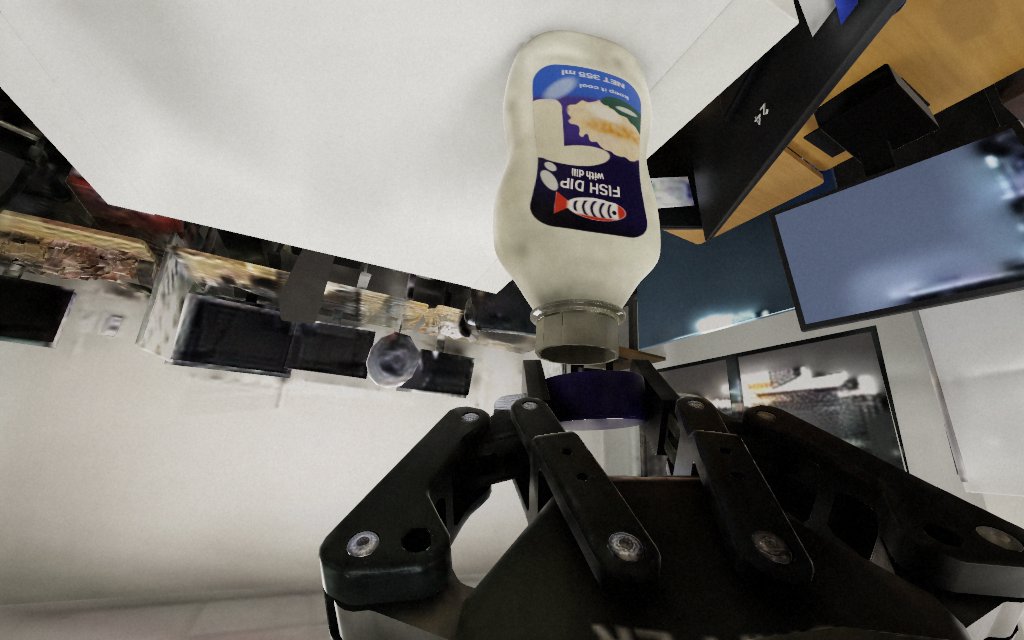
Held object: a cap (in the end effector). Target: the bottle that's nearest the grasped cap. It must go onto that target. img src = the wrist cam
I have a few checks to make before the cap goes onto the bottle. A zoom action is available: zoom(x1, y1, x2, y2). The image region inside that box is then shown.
zoom(480, 280, 680, 480)
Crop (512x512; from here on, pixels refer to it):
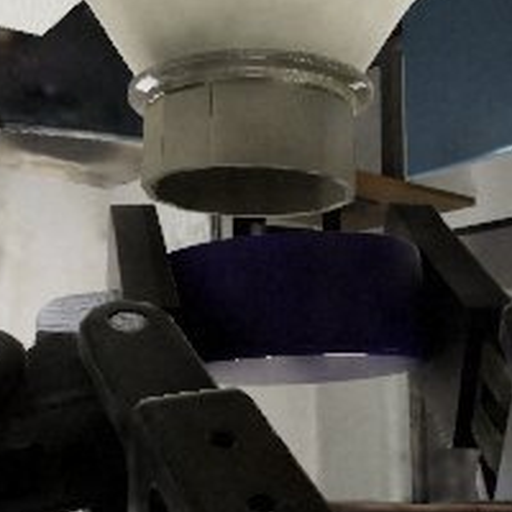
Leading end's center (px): (281, 259)
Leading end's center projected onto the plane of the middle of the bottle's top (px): (281, 184)
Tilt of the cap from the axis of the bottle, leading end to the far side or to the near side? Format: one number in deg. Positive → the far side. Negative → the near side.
1
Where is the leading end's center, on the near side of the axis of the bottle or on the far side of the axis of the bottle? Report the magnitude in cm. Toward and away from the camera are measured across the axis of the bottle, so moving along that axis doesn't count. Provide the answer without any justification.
Near side, 0.61 cm
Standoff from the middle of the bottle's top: 1.20 cm
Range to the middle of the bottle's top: 17.0 cm
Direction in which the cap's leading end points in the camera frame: [-0.01, -0.93, 0.36]
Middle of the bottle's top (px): (247, 193)
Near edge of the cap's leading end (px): (283, 227)
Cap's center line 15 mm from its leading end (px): (289, 359)
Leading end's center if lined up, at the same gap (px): (247, 265)
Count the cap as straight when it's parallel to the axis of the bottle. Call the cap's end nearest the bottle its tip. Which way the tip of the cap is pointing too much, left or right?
It points too much to the left.
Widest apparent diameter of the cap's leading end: 269 px
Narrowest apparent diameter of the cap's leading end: 56 px
